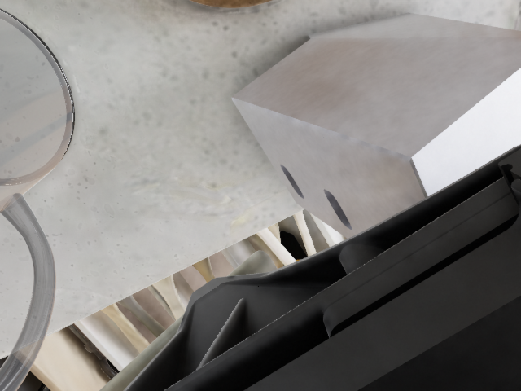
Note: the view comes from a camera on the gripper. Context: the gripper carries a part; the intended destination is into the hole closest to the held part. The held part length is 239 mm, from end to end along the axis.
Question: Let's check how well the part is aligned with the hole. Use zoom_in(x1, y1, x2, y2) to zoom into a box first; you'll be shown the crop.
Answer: zoom_in(230, 120, 410, 300)
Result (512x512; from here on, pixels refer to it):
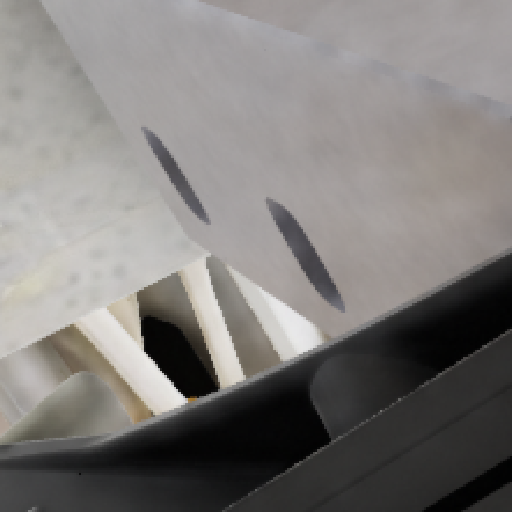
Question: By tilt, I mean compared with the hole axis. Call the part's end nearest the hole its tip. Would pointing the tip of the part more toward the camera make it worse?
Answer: No
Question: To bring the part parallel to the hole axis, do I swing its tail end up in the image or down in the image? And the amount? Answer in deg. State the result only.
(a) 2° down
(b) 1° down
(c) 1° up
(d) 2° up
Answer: d
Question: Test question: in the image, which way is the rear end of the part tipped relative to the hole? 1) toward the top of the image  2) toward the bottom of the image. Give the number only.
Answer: 2
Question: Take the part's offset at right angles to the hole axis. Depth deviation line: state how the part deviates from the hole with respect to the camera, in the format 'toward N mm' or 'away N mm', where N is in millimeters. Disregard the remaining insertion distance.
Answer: toward 6.9 mm
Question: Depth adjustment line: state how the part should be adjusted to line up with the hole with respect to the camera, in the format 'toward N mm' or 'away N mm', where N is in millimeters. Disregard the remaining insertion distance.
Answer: away 6.9 mm
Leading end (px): x=121, y=409
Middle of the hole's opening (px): x=306, y=256
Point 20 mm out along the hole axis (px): x=200, y=341
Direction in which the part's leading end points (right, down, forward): [0.75, -0.61, 0.27]
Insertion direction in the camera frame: [0.78, -0.61, 0.14]
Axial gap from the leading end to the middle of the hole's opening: 35.4 mm
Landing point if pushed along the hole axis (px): x=317, y=249
